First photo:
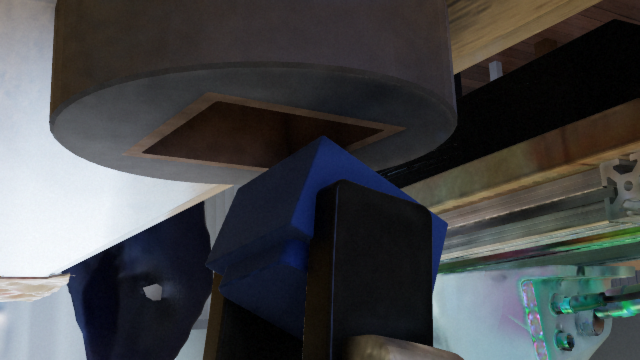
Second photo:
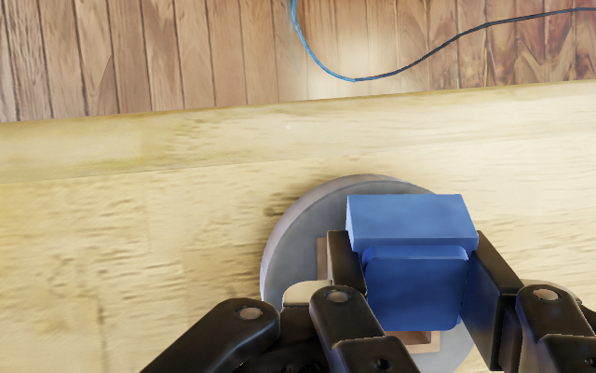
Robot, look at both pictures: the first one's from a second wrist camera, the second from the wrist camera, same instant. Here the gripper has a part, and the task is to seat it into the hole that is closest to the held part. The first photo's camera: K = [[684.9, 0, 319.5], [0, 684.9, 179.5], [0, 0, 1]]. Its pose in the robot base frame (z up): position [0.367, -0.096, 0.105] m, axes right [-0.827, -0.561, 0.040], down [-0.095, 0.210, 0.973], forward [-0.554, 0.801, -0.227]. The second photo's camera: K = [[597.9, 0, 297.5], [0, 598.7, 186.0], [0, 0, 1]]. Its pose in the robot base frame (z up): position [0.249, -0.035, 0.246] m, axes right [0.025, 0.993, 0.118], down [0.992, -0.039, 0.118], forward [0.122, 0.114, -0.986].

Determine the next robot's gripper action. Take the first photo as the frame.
Tilt the part's back end 19 degrees right and 21 degrees away from the camera, pivoting on its leading end. Shift the part 15.0 mm left and 13.9 mm towards the camera. Then push it straight in.
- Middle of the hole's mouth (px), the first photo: (259, 142)
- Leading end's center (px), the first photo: (338, 205)
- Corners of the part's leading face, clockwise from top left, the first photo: (237, 188), (323, 133), (449, 223), (350, 260)
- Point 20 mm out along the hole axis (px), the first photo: (261, 249)
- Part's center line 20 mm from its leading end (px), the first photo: (309, 292)
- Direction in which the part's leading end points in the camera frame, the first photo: [0.28, -0.79, 0.54]
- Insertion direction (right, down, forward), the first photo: [-0.04, -0.97, 0.23]
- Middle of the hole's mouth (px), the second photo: (379, 296)
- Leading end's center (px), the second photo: (399, 238)
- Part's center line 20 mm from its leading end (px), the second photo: (410, 286)
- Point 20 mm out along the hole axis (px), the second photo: (397, 317)
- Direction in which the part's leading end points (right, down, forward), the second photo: [-0.01, -0.56, 0.83]
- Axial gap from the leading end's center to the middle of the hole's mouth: 9.7 mm
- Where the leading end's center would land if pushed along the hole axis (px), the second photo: (390, 231)
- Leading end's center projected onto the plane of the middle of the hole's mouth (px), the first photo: (336, 158)
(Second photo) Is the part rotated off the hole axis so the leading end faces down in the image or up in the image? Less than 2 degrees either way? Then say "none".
Up
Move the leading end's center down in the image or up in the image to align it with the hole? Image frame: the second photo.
Down
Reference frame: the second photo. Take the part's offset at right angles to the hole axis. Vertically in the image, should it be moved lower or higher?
Lower
